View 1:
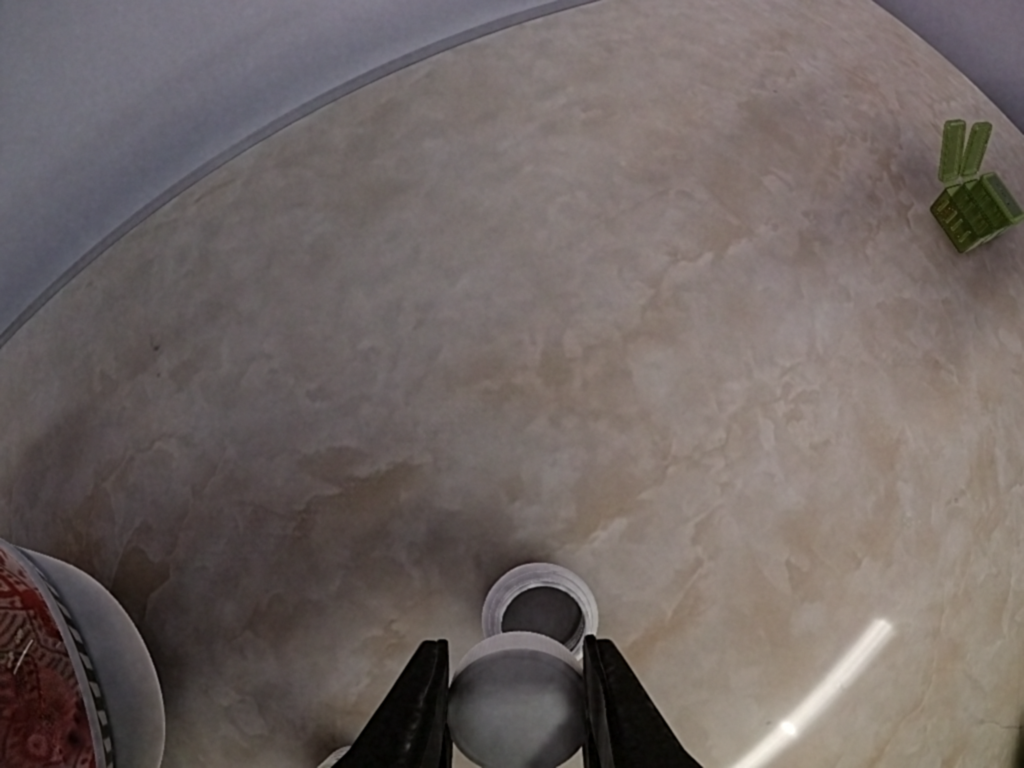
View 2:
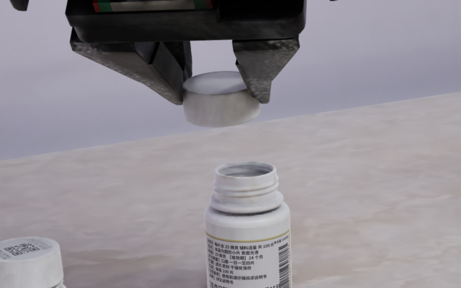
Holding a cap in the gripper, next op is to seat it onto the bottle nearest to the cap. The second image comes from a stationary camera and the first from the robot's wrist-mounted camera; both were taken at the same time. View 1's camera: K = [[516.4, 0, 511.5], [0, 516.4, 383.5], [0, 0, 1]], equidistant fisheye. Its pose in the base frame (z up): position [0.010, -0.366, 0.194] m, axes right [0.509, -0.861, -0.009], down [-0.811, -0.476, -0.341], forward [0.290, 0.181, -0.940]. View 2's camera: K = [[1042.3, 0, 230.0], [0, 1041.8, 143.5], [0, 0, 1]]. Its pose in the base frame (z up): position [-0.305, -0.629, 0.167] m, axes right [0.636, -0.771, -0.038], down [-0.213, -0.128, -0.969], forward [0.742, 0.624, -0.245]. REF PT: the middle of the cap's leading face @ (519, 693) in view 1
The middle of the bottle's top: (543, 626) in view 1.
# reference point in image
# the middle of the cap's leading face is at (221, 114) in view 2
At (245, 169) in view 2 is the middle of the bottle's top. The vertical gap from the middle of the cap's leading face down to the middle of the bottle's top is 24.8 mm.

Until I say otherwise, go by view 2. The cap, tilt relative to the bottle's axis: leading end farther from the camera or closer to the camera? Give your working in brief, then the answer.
If it were straight, the cap would be seen about 77° from end-on
It's seen about 70° from end-on
Its tail end leans 77 - 70 = 7° closer to the camera, so its leading end points farther from the camera
So: Farther
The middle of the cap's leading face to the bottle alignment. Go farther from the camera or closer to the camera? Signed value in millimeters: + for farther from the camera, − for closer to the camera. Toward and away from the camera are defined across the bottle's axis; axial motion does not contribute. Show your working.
Leading end at (221, 114), bottle at (245, 169)
Gap along the axis ≈ 24.8 mm
Pushed straight on, it lands at (224, 177)
Its miss has a component of 7.5 px closer to the camera
Scale that way ≈ 0.71 px/mm
Offset = 7.5 / 0.71 = 10.6 mm
So: 10.6
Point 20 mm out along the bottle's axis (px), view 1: (548, 637)
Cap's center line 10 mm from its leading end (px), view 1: (518, 711)
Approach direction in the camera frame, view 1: [0.01, 0.34, 0.94]
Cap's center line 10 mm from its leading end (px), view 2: (220, 88)
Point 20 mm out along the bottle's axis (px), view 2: (243, 119)
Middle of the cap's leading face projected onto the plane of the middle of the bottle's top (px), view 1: (518, 670)
